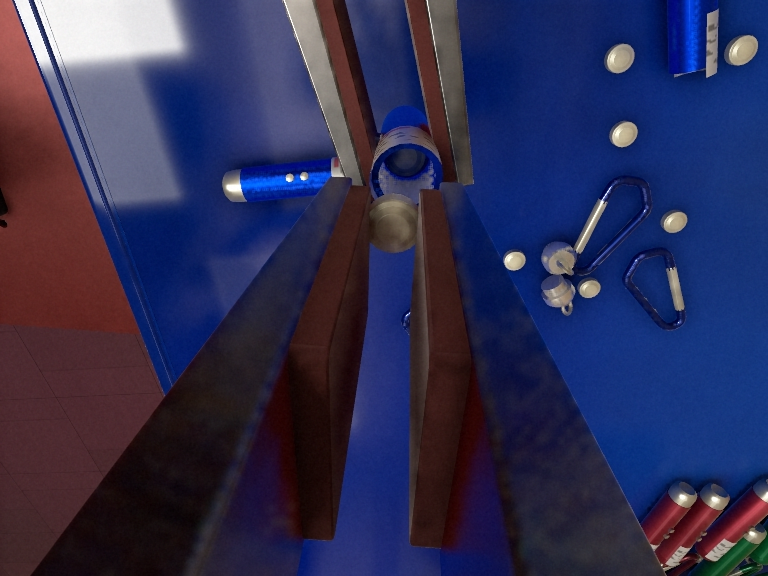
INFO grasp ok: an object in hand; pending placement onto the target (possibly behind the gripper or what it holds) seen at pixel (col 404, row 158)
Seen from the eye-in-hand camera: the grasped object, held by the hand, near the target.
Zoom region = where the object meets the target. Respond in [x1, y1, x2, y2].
[310, 110, 490, 290]
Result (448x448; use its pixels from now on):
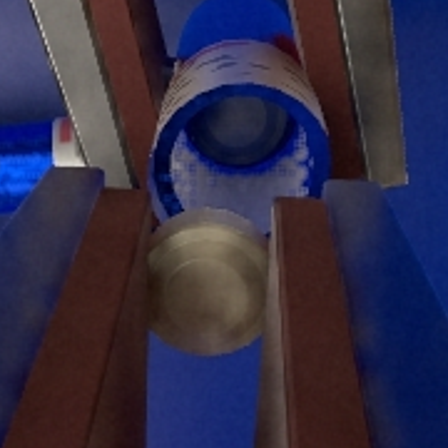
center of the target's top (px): (236, 120)
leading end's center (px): (208, 273)

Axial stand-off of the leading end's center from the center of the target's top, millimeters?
Can't tell exactly when looking along the axis: about 28 to 40 mm. A side view would settle it.
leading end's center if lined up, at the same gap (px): (235, 244)
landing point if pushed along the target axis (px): (216, 143)

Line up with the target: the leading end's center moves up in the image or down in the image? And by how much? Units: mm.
up, 2.0 mm

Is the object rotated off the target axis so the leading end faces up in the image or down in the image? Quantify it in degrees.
up, 3°

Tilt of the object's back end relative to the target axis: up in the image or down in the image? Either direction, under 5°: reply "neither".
neither
